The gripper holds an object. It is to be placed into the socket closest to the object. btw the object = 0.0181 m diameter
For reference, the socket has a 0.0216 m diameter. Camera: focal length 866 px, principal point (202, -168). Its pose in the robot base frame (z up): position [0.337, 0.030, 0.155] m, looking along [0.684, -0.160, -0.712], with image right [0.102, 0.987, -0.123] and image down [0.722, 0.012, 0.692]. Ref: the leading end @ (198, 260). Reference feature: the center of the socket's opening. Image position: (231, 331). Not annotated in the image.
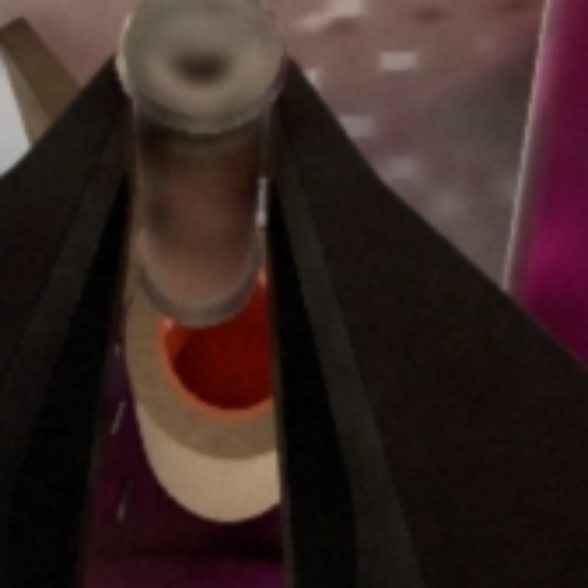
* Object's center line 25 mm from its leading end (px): (200, 175)
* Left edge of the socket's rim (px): (163, 329)
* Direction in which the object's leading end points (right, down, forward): [-0.01, 0.76, 0.65]
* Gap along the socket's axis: 2.34 cm
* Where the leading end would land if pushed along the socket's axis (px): (199, 313)
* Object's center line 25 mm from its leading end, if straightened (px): (196, 186)
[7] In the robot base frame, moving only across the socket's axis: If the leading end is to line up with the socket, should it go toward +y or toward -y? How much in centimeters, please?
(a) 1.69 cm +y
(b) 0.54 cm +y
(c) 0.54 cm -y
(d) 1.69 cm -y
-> b
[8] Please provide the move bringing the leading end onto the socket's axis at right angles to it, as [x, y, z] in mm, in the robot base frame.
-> [0.5, 5.4, 2.0]
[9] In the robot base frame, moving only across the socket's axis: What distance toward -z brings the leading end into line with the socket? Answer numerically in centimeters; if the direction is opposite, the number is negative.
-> -0.20
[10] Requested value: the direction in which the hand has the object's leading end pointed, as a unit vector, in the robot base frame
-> [0.99, -0.11, 0.06]
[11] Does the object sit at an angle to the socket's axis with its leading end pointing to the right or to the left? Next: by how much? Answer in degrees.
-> 1° left
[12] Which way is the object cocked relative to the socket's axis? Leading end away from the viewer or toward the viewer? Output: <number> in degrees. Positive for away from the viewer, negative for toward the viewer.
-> -3
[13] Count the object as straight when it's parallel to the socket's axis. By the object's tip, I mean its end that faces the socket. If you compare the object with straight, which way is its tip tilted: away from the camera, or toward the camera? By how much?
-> Toward the camera, 3 degrees
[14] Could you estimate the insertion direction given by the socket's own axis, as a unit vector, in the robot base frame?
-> [1.00, -0.10, 0.00]
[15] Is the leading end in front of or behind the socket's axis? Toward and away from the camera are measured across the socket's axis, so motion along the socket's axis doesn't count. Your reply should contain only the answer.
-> Behind
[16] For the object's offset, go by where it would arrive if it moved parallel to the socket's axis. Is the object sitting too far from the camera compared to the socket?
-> Yes
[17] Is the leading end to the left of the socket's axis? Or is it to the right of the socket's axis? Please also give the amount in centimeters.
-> 0.52 cm left
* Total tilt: 4°
